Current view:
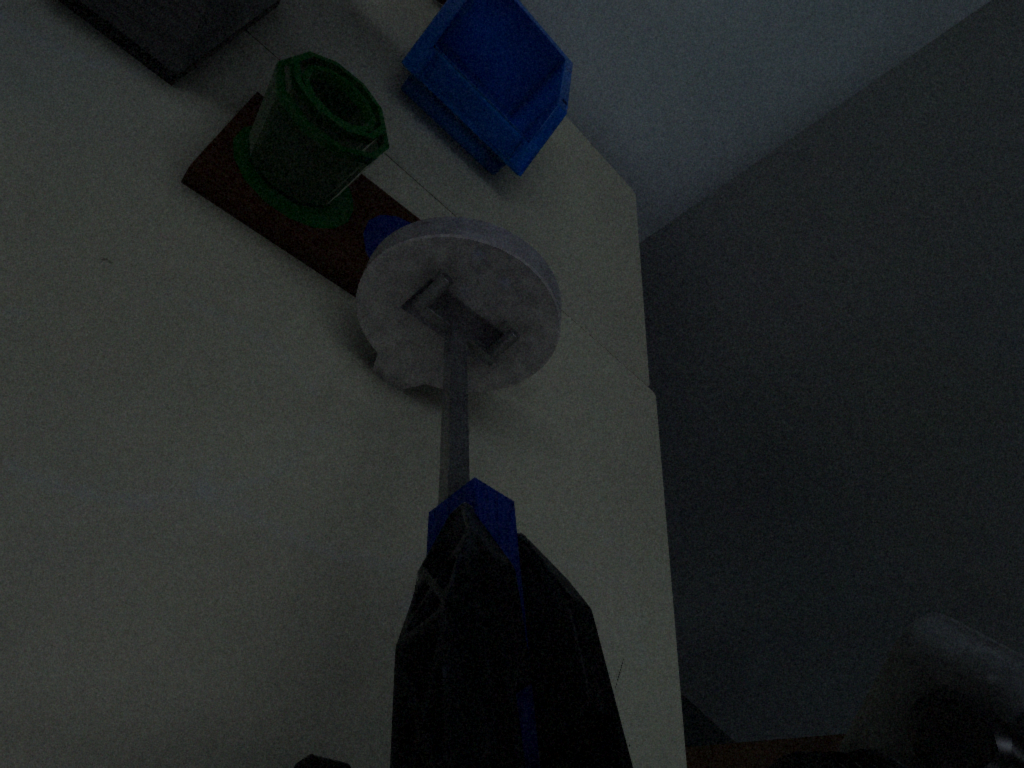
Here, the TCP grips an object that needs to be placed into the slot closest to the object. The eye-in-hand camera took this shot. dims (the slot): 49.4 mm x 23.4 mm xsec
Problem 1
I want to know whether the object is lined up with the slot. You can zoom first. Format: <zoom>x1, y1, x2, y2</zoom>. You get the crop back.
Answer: <zoom>220, 150, 660, 590</zoom>
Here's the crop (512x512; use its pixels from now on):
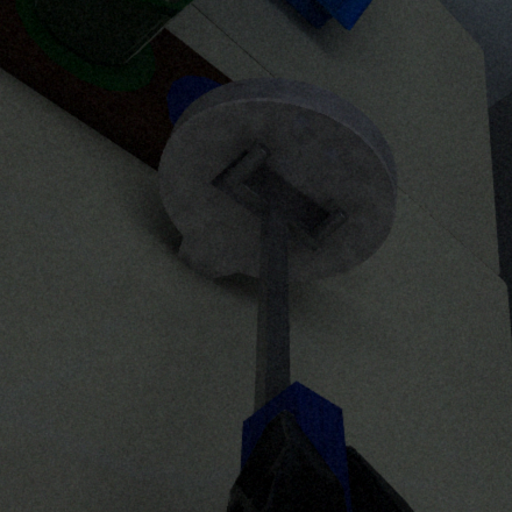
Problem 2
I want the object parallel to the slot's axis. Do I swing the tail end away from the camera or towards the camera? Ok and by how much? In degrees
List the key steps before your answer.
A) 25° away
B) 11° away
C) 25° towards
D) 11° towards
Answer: Leading end at [287, 195]
50 mm back along its center line: [289, 275]
If it were straight, that would be at [267, 294]
The difference has a component of 19.7 px towards the camera
At about 2.02 px/mm, that's 19.7 / 2.02 = 9.8 mm
Its tail end leans asin(9.8 / 50) = 11° that way, so its leading end points away from the camera
Answer: B
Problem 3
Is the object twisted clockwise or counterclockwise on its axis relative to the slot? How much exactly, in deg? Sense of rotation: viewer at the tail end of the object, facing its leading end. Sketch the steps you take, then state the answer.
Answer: Across its leading end, its midline runs from [240, 157] to [330, 229]
Matched to the slot, that would run from [239, 158] to [331, 228]
So it's rolled about 1° clockwise
Answer: clockwise, 1°
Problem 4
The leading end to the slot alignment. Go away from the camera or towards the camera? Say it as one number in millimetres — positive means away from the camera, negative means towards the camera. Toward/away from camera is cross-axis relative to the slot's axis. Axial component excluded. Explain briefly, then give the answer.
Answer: Leading end at [287, 195], slot at [277, 203]
Gap along the axis ≈ 5.6 mm
Pushed straight in, it lands at [289, 185]
Its miss has a component of 19.9 px towards the camera
Scale that way ≈ 1.93 px/mm
Offset = 19.9 / 1.93 = 10.3 mm
Answer: 10.3
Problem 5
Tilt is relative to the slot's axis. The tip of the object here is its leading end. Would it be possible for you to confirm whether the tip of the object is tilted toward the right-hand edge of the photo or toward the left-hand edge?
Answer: It is tilted toward the left-hand edge.
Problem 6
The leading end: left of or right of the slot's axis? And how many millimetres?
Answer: right, 3.4 mm
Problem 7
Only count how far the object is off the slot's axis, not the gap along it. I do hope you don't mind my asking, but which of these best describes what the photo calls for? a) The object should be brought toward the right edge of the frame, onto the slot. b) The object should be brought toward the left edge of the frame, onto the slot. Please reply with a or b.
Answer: b
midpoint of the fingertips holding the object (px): [312, 436]
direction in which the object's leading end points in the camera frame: [-0.07, -0.61, 0.79]
